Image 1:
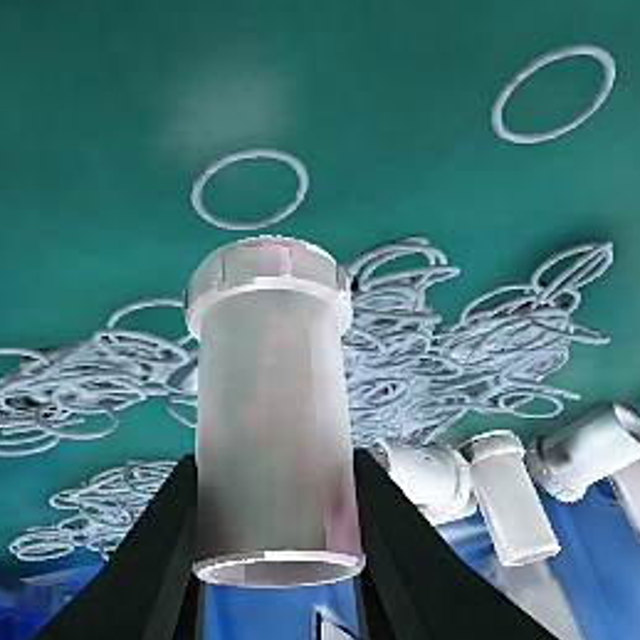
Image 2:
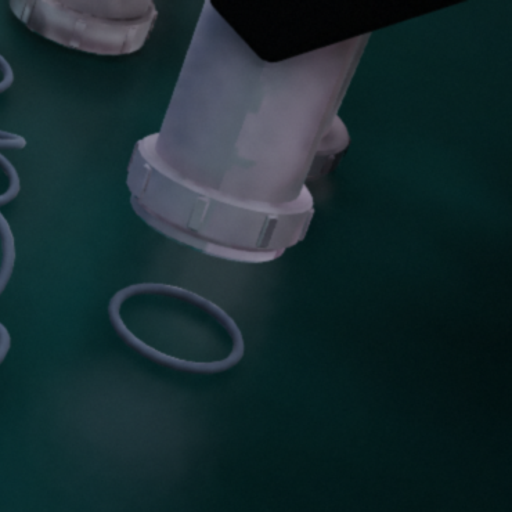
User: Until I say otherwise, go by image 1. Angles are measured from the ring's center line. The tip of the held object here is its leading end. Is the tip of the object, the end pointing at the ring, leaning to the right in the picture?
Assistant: Yes
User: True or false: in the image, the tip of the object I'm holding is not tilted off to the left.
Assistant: True
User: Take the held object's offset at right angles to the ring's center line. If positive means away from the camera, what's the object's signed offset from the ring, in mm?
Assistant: +1.7 mm
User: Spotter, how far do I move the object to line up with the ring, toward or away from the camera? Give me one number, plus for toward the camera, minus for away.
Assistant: +1.7 mm
